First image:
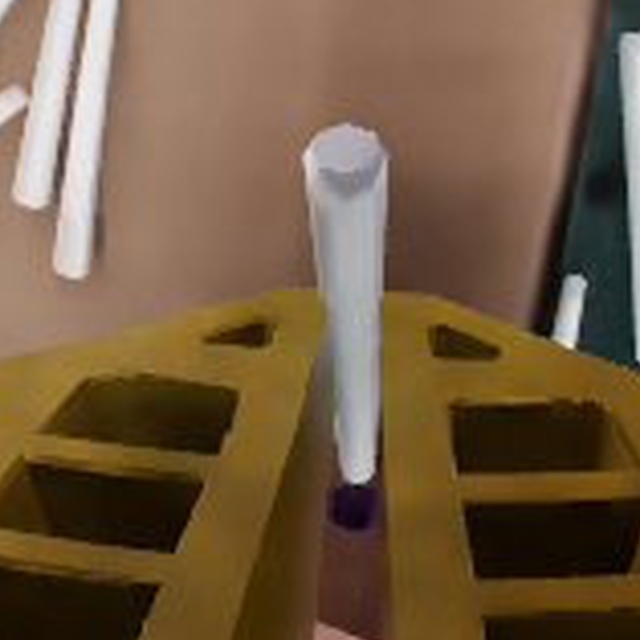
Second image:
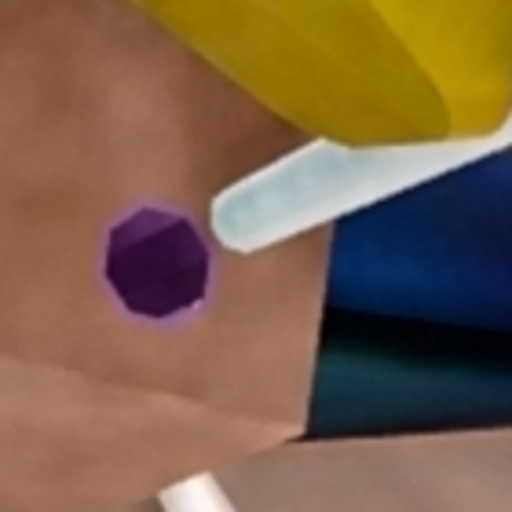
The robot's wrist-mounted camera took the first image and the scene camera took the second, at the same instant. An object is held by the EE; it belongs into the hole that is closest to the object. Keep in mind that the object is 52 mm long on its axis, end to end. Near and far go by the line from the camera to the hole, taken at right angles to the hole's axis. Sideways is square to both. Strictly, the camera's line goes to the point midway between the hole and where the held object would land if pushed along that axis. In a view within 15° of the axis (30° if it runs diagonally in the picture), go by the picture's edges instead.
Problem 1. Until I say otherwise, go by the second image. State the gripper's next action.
Swing the object's tail end 6° nearer to the camera, pivoting on its leading end. Then slide it straight in.
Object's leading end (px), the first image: (358, 472)
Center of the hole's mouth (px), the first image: (355, 506)
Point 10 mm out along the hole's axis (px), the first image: (362, 467)
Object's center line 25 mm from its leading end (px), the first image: (353, 350)
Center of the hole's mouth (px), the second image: (157, 264)
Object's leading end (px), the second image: (232, 223)
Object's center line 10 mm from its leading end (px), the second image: (325, 179)
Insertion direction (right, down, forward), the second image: [-0.40, 0.16, 0.90]
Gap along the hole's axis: 9.3 mm
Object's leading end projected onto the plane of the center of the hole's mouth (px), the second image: (163, 257)
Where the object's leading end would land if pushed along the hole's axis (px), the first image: (351, 508)
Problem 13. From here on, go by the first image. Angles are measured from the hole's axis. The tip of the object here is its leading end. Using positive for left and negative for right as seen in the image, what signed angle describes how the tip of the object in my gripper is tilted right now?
-5°
